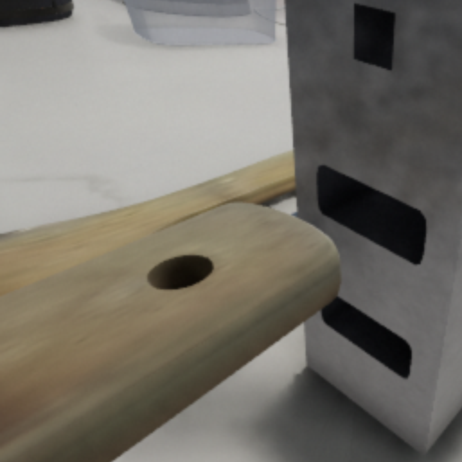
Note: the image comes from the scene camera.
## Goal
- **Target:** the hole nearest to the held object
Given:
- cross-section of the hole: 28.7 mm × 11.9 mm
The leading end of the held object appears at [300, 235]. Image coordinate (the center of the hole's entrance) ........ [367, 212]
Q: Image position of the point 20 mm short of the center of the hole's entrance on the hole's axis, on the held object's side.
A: [277, 256]

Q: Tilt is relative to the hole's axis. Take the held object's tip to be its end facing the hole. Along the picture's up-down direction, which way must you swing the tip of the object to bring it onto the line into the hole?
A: Downward

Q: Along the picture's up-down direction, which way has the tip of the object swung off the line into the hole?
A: Upward

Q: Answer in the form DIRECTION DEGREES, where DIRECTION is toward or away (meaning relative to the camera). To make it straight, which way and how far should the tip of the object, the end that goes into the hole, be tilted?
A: toward 3

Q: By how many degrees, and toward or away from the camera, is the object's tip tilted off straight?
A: 3 degrees, away from the camera.

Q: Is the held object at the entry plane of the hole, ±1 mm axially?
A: No

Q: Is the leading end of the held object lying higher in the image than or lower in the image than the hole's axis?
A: Higher

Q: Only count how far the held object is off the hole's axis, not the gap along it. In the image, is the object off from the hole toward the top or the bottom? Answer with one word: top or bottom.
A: top

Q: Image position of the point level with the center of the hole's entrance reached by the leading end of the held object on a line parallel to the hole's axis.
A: [364, 205]

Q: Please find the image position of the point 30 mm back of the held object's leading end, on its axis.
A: [94, 347]

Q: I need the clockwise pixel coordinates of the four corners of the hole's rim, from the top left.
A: [316, 161], [428, 214], [422, 268], [317, 211]

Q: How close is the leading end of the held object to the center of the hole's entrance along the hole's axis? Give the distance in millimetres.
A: 14.8 mm
